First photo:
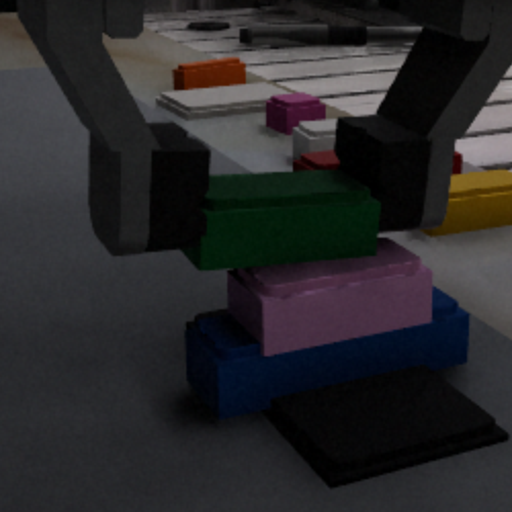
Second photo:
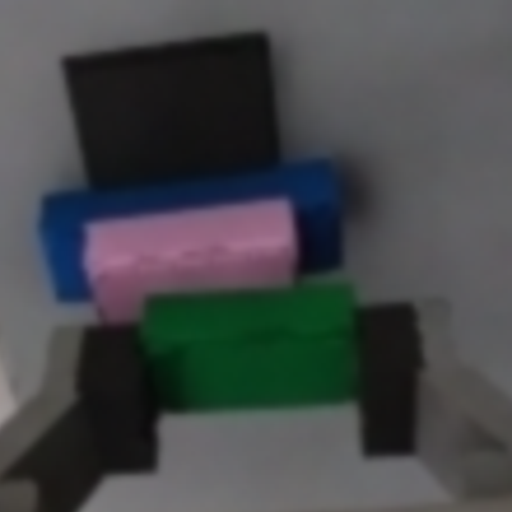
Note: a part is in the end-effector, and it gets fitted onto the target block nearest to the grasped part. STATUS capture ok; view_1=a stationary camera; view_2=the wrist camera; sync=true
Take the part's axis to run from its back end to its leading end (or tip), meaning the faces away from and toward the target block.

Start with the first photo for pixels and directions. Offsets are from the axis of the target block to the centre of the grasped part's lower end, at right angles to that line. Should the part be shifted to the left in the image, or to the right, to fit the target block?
It should be shifted to the right.
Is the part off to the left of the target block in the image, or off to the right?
It's off to the left.
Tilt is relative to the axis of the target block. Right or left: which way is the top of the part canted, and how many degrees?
Right, 4 degrees
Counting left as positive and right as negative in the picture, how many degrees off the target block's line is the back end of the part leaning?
-4°
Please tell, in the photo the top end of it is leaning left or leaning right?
right
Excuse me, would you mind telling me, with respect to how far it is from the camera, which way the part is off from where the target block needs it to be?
Too far from the camera
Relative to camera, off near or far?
Far
